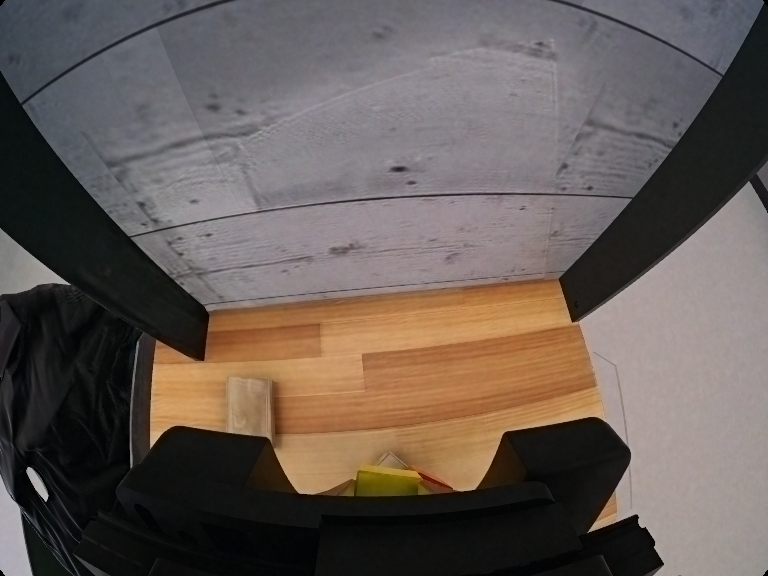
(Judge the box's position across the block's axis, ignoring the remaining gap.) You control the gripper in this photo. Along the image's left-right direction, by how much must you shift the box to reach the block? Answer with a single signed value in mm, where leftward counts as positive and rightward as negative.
-17.8 mm
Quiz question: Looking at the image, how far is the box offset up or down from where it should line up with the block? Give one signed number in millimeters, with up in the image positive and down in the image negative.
+9.9 mm
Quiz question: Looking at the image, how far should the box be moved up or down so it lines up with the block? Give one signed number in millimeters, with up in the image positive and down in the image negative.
-9.9 mm
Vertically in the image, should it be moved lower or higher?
Lower
